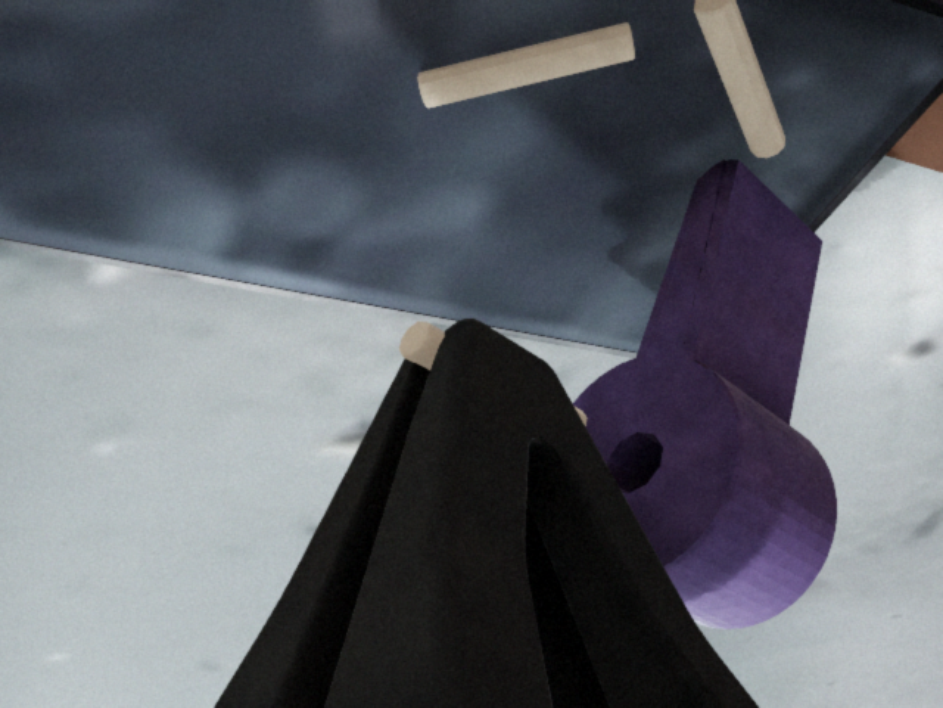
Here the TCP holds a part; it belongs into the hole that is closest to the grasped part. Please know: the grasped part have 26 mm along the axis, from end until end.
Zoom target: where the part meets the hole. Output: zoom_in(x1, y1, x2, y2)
zoom_in(300, 150, 790, 640)
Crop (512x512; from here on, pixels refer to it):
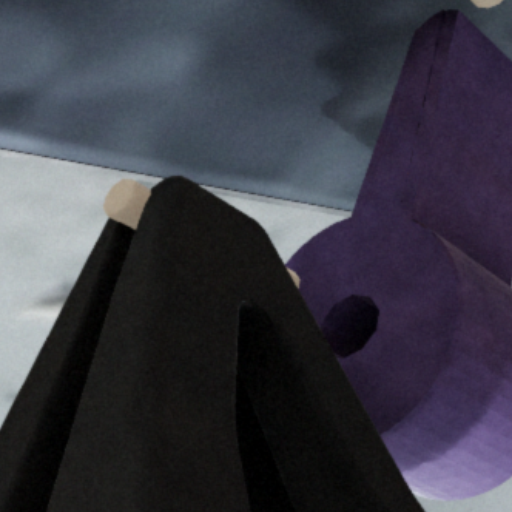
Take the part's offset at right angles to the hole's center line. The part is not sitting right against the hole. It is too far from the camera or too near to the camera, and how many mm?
Too near to the camera, by 3.9 mm.
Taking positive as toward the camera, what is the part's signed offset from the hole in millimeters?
+3.9 mm
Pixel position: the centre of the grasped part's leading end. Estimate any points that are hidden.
[285, 288]
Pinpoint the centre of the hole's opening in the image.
[348, 326]
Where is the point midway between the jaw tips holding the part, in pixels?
[186, 214]
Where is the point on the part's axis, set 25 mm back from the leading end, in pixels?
[127, 201]
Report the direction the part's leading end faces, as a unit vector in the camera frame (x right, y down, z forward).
[0.68, 0.39, 0.62]
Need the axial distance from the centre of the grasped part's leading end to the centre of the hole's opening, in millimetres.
16.8 mm
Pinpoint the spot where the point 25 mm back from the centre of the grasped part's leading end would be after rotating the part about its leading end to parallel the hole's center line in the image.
[130, 200]
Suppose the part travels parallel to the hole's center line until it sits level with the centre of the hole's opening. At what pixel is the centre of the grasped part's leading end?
[369, 337]
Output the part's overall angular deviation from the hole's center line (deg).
0.9°
